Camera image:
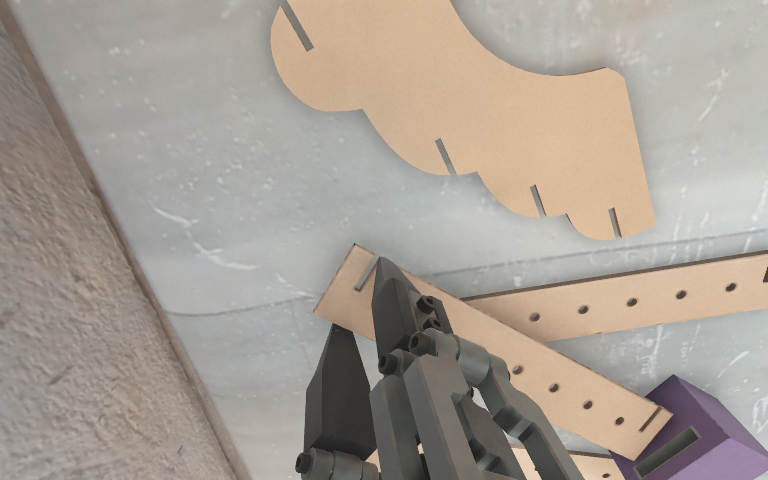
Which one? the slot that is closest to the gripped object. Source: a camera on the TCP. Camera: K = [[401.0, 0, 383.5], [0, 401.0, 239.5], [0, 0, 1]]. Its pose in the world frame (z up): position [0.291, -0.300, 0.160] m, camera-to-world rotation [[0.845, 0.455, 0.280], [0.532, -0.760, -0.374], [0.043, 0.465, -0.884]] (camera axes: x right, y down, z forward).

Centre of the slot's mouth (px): [665, 453]
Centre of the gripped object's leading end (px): [651, 435]
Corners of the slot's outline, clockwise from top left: [634, 466], [689, 427], [699, 438], [642, 478]
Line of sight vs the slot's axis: 33°
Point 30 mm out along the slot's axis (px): [627, 435]
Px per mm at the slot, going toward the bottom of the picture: 1.9
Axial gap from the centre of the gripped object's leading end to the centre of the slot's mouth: 3.7 mm
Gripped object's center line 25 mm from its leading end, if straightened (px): [620, 420]
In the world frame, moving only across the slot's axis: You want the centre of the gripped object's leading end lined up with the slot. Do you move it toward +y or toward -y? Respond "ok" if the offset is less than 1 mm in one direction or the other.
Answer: ok
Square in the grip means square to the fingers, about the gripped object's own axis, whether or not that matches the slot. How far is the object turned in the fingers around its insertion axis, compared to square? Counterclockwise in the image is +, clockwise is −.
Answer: 12°
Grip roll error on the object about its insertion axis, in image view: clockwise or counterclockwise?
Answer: counterclockwise
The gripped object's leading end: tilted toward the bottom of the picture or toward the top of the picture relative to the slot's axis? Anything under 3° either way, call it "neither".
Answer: neither
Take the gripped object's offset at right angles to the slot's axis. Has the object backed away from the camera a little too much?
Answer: Yes
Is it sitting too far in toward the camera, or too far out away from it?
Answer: Too far out away from it
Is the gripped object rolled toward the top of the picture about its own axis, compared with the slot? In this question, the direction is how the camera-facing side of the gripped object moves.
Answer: Yes
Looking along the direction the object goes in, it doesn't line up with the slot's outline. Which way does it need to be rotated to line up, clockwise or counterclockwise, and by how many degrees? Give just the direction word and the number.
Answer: clockwise 12
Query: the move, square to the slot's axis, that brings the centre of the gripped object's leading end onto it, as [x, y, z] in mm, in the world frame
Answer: [0.0, -0.5, 8.6]
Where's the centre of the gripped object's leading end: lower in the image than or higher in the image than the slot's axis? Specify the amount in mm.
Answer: Higher, 5.1 mm
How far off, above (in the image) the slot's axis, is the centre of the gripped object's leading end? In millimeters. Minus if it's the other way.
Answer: 5.1
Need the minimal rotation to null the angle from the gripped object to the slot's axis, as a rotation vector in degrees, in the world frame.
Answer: [0, 0, 0]
